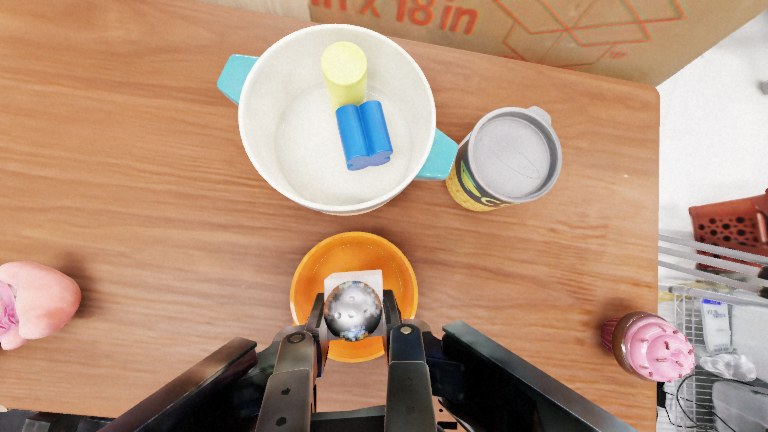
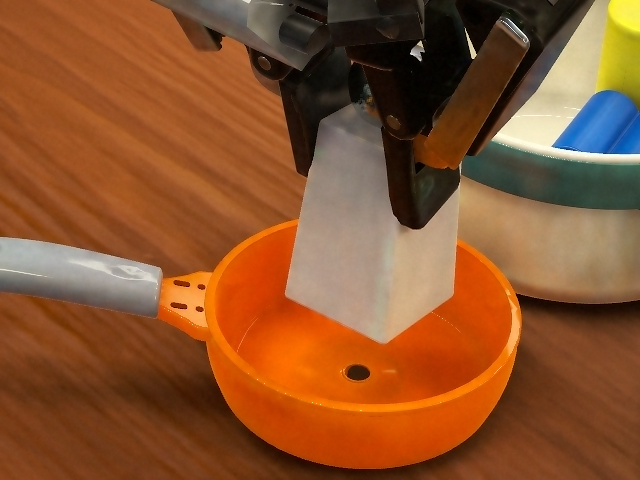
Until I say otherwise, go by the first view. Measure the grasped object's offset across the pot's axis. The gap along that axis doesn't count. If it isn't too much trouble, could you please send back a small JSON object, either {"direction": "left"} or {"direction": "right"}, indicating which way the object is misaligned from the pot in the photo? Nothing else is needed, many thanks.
{"direction": "right"}
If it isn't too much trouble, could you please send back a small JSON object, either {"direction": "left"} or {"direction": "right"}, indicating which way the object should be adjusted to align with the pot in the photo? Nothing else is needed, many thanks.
{"direction": "left"}
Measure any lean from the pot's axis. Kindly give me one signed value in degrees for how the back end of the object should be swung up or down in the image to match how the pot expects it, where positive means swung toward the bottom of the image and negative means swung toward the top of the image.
+5°
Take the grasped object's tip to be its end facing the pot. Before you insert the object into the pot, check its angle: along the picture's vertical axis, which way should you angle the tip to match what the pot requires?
Up
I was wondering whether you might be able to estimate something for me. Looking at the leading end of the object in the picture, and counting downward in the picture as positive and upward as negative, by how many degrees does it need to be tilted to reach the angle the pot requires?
-5°
